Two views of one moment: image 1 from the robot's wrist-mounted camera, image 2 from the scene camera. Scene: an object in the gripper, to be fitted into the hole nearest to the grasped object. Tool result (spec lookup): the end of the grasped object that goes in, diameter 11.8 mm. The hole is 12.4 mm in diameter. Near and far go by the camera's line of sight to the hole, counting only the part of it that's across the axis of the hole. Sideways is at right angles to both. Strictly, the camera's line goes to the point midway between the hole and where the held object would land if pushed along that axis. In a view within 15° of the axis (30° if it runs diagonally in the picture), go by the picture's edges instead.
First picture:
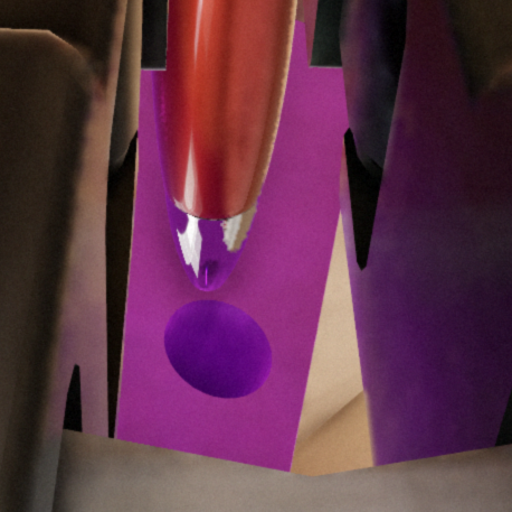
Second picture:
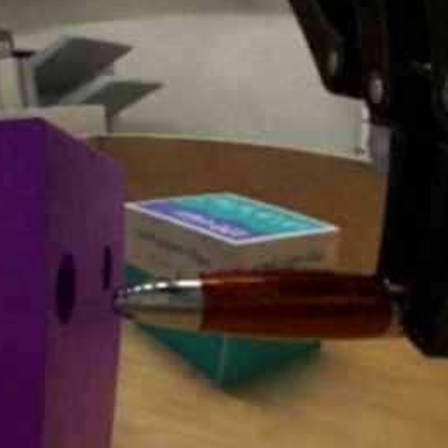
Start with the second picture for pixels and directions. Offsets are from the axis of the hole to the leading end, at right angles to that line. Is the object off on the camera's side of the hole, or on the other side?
the other side
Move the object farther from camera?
No
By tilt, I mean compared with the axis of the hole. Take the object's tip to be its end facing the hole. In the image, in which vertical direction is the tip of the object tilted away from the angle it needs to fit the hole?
Down
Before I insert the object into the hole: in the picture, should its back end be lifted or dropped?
Dropped
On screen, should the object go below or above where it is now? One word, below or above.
above
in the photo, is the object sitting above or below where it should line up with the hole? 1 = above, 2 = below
2
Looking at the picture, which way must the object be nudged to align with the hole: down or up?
Up
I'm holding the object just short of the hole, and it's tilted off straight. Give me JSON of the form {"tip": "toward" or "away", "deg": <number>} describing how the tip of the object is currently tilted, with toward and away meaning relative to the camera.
{"tip": "toward", "deg": 13}
